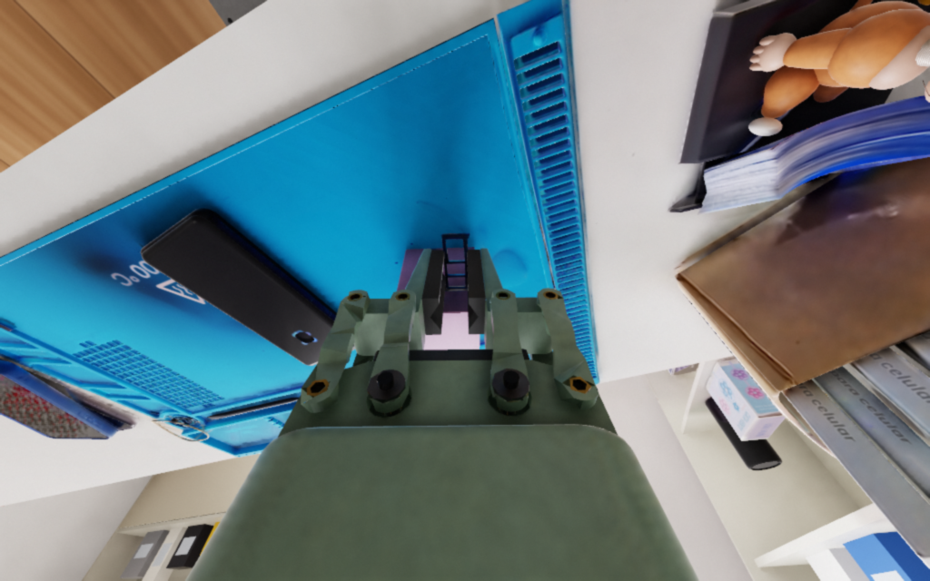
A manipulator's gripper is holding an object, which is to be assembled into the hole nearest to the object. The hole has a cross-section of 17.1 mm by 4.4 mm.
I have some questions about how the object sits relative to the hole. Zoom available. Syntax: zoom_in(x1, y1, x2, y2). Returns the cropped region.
zoom_in(390, 220, 490, 320)
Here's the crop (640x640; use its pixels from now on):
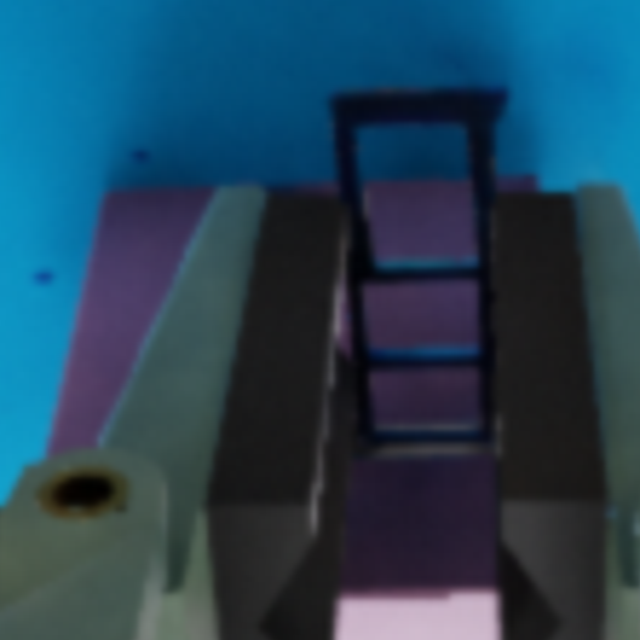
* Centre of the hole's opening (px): (430, 440)
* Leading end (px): (428, 442)
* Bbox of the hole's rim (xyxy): [345, 422, 516, 457]
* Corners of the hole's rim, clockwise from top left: (346, 428), (514, 422), (516, 451), (345, 457)
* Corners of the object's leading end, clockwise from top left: (359, 439), (498, 435), (498, 445), (358, 448)
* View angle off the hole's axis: 49 degrees
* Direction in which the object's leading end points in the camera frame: [0.04, 0.80, 0.59]
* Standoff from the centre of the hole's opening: 1.8 mm
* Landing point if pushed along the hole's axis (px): (429, 455)

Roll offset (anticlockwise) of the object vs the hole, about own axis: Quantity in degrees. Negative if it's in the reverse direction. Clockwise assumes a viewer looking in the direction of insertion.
-2

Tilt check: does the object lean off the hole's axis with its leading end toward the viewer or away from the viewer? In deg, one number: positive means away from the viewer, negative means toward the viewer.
-5

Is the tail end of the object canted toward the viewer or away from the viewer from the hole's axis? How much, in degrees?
5 degrees away

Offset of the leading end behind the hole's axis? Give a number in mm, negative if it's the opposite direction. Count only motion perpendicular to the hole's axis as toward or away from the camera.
-2.4

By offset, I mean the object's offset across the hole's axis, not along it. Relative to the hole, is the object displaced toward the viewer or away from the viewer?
Toward the viewer
